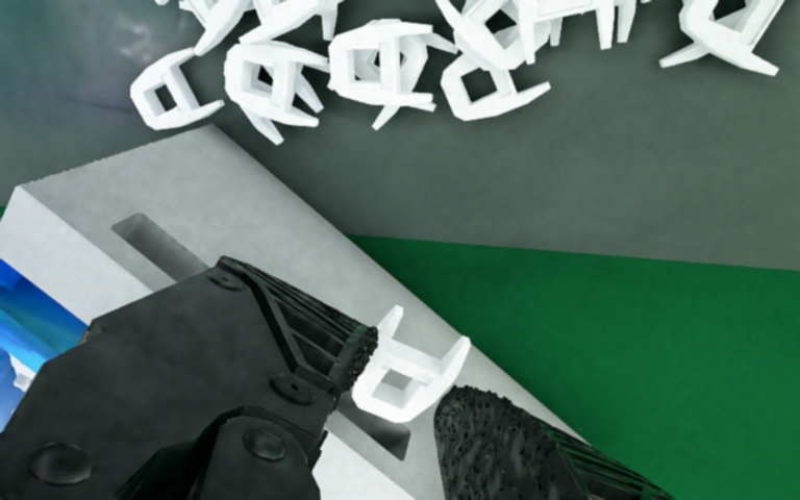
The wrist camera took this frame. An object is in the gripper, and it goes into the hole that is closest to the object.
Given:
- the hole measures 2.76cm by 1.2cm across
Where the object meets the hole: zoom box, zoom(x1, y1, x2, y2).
zoom(250, 250, 500, 500)
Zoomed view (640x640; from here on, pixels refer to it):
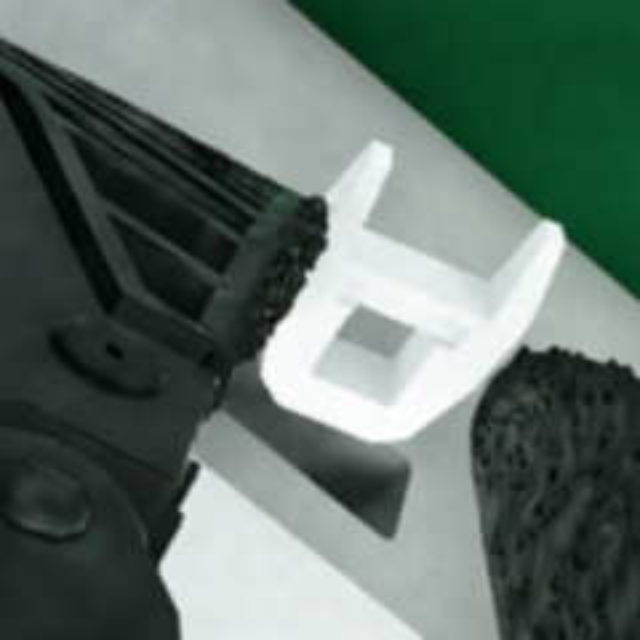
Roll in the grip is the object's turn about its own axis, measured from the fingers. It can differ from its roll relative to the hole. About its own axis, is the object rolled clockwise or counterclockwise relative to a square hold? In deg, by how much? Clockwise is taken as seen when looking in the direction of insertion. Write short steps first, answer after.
Across its leading end, its midline runs from (263, 376) to (388, 427)
Square in the fingers, that would run from (265, 368) to (386, 436)
So it's rolled about 10° counterclockwise
So: 10 deg counterclockwise
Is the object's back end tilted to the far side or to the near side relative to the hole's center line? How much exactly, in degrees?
3 deg to the near side
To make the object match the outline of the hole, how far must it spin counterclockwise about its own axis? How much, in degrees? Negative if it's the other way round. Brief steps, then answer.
Across its leading end, its midline runs from (263, 376) to (388, 427)
Matched to the hole, that would run from (266, 367) to (386, 437)
So it's rolled about 11° counterclockwise
So: -11
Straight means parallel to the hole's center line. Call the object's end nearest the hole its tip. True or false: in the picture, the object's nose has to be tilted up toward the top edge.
True
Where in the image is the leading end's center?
(326, 402)
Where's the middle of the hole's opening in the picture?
(305, 424)
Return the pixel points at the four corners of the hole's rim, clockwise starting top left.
(223, 309), (413, 463), (392, 546), (186, 381)
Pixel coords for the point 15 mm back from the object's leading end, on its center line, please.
(394, 306)
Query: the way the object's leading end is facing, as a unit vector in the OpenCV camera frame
[-0.47, 0.77, 0.43]
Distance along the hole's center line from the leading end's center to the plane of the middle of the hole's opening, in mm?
4.3 mm
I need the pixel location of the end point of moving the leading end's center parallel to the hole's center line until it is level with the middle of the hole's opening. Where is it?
(301, 423)
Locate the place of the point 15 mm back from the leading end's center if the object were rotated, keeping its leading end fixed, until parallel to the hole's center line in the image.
(418, 323)
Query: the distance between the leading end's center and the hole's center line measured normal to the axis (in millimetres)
0.5
